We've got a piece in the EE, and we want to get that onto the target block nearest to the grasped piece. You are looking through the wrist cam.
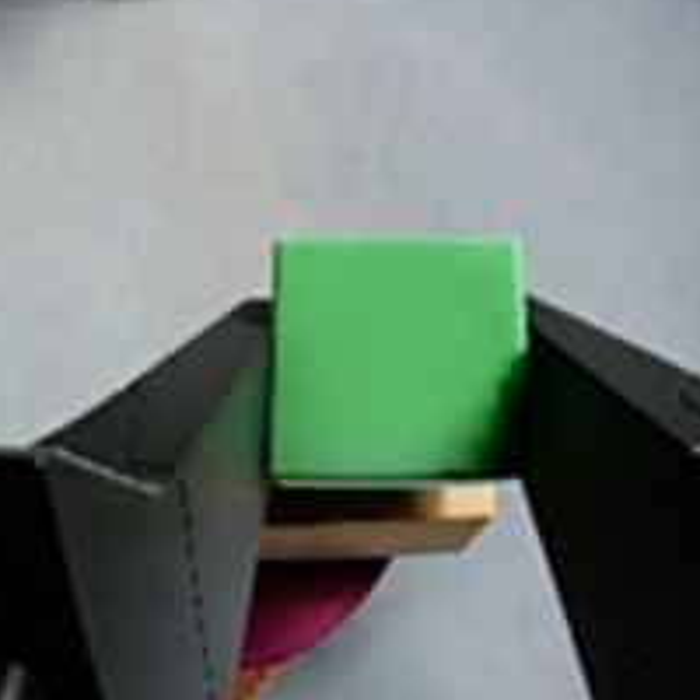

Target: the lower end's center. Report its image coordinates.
(384, 388)
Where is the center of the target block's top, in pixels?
(297, 453)
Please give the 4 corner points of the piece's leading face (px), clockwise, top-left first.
(283, 291), (484, 292), (490, 485), (278, 486)
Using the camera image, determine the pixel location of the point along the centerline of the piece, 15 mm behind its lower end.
(392, 371)
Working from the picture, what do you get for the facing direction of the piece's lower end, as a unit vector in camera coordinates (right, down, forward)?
[0.02, 0.36, 0.93]
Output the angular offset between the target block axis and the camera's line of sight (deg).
21
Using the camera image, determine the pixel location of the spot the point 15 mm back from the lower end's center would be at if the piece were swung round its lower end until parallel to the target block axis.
(400, 337)
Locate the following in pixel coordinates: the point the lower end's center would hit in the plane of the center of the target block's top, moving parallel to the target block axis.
(376, 414)
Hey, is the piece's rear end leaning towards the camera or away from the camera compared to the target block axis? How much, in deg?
18 degrees towards
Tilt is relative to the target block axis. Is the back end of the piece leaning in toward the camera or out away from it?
toward
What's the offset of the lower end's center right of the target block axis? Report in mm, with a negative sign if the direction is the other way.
10.1
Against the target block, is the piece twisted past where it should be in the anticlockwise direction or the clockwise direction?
clockwise
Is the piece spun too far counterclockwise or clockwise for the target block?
Clockwise
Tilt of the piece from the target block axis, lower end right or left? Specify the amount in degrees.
1 degree right
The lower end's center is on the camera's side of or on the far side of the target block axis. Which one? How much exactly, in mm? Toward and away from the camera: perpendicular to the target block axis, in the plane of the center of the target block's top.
9.1 mm to the far side
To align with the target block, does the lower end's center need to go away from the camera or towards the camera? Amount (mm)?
9.1 mm towards
